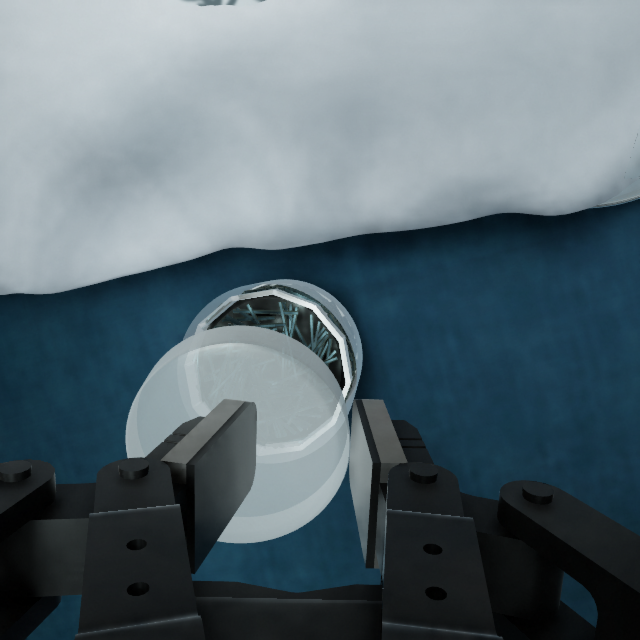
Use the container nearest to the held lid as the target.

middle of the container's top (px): (266, 374)
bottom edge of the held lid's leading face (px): (246, 517)
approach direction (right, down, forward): [0.11, -0.09, 0.99]
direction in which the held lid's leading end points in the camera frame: [-0.02, -0.30, 0.96]
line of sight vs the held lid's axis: 26.8°
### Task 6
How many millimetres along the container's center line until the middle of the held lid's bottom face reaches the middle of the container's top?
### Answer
Can't tell exactly from nearly end-on: about 13 to 33 mm. A side view would help.
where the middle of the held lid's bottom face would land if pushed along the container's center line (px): (257, 408)
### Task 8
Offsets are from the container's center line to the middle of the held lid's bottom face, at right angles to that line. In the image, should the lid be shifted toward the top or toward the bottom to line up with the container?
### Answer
Toward the top
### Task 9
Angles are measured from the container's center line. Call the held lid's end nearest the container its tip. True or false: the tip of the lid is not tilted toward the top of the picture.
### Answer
False
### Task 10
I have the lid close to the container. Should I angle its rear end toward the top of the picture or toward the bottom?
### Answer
Top
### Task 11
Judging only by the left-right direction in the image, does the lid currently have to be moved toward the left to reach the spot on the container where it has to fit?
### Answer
No
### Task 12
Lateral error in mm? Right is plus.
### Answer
-2.6 mm
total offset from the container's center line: 10.4 mm
